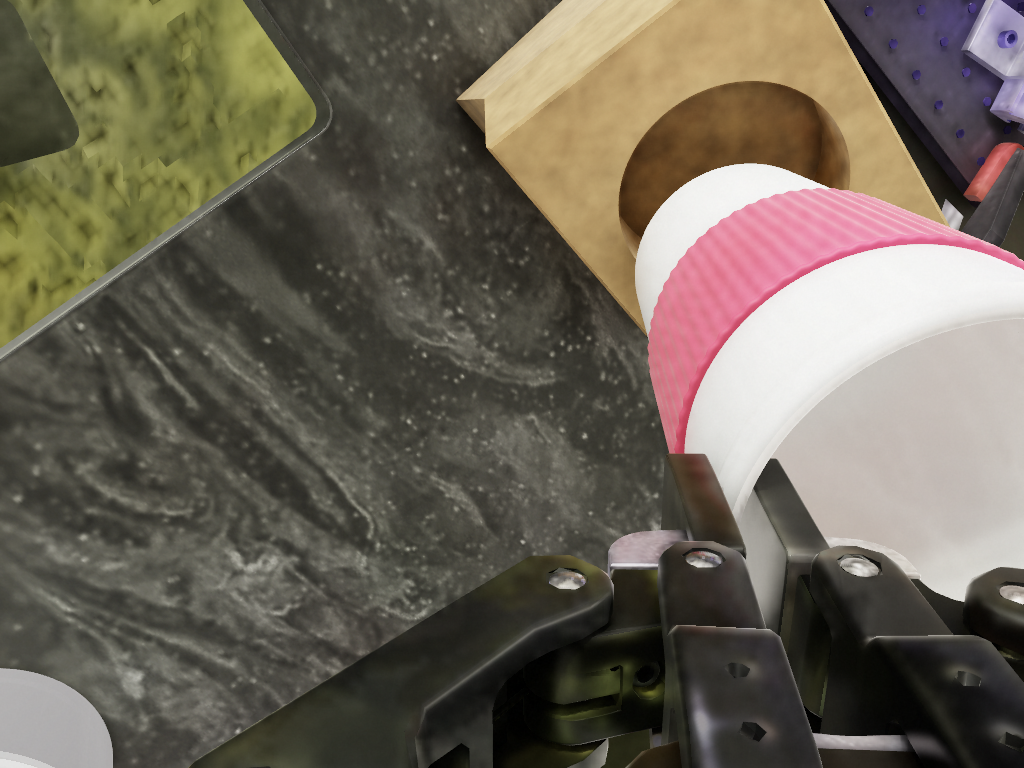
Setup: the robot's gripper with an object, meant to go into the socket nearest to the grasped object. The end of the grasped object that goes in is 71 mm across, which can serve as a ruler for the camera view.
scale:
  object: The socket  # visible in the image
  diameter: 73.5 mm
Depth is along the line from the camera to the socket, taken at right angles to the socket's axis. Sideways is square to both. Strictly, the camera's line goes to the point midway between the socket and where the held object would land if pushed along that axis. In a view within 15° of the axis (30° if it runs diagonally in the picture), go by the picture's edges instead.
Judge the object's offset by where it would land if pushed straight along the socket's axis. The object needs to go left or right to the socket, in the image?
Right
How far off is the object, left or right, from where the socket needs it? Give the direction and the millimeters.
9.0 mm left
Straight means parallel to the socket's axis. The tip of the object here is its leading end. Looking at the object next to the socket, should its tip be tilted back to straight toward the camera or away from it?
Its tip should be tilted back toward the camera.
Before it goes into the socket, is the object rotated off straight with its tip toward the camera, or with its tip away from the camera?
It's rotated with its tip away from the camera.
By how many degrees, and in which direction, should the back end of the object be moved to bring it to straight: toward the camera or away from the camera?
10°, away from the camera
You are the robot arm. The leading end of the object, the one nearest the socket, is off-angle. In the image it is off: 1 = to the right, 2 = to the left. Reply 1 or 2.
2
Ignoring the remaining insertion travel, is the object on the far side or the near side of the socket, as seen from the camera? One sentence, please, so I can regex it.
It is on the far side.
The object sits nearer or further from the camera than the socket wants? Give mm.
Further, 19.5 mm.
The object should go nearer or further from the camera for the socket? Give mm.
Nearer, 19.5 mm.
